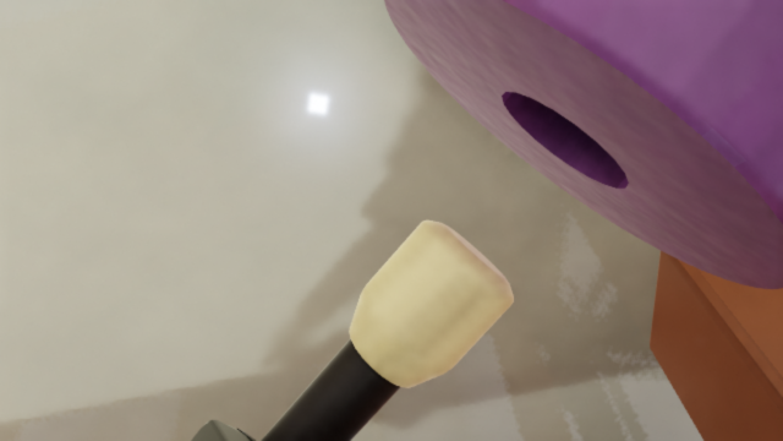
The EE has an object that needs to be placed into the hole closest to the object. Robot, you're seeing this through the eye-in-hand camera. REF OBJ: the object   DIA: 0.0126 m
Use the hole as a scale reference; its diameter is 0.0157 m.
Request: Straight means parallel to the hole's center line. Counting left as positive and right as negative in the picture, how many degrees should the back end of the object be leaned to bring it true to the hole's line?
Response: -3°

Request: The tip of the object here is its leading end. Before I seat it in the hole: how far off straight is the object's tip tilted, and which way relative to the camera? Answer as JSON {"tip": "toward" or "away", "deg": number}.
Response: {"tip": "toward", "deg": 3}
